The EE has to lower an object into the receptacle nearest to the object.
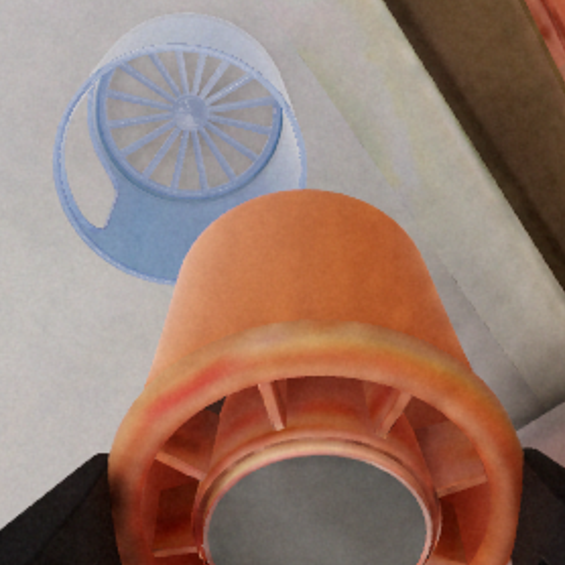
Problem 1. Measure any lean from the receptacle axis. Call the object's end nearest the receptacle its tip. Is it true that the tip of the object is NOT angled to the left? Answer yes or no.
yes
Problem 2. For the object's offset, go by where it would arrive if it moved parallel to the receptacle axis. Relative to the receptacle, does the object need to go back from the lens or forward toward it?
Forward toward the lens, 16.3 mm.
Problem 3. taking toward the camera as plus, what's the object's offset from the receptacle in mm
-16.3 mm
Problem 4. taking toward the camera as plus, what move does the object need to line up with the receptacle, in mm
+16.3 mm
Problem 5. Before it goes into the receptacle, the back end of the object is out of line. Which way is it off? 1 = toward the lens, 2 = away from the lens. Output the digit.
2
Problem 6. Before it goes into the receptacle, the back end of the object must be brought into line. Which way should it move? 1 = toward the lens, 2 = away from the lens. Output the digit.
1
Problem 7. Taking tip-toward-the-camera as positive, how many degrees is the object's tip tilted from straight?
3 degrees
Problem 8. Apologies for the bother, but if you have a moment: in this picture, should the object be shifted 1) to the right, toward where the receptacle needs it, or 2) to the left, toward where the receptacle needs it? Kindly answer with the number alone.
2
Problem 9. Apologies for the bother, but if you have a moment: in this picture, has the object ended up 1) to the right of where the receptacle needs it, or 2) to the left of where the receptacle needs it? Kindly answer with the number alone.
1
